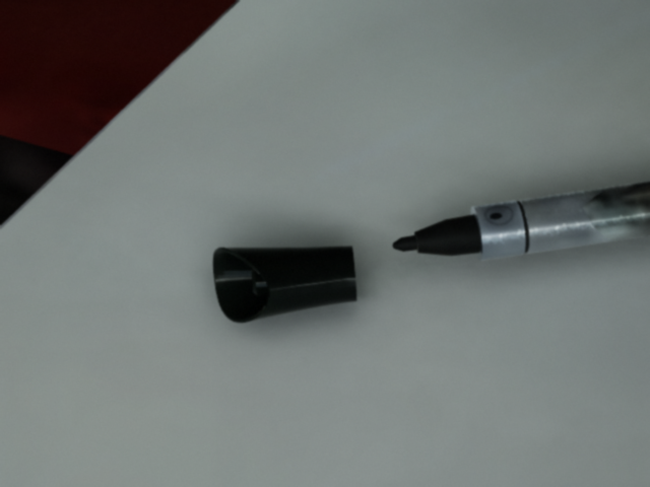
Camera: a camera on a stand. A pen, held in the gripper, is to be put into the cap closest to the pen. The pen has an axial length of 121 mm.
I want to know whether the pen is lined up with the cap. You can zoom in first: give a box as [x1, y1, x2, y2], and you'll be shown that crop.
[260, 130, 460, 330]
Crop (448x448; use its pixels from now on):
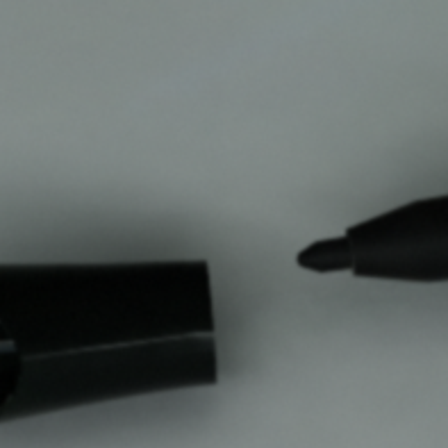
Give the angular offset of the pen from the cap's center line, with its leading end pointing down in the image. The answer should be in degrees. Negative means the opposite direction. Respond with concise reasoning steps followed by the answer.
Leading end at (296, 260)
10 mm back along its center line: (375, 248)
If it were straight, that would be at (376, 254)
The difference has a component of 5.6 px up in the image
At about 8.03 px/mm, that's 5.6 / 8.03 = 0.7 mm
Its tail end leans asin(0.7 / 10) = 4° that way, so its leading end points down in the image
Answer: 4
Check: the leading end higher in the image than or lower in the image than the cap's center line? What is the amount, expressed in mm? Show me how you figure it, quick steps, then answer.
Leading end at (296, 260), cap at (211, 322)
Gap along the axis ≈ 11.2 mm
Pushed straight in, it lands at (206, 267)
Its miss has a component of 55.3 px up in the image
Scale that way ≈ 8.07 px/mm
Offset = 55.3 / 8.07 = 6.9 mm
Answer: 6.9 mm higher
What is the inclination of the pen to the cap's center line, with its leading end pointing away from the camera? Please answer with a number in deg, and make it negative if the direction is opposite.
-3
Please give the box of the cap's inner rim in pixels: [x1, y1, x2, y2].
[206, 267, 215, 376]
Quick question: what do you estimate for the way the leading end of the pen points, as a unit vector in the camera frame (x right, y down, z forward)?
[-0.99, 0.14, -0.06]
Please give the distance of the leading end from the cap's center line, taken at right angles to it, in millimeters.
7.2
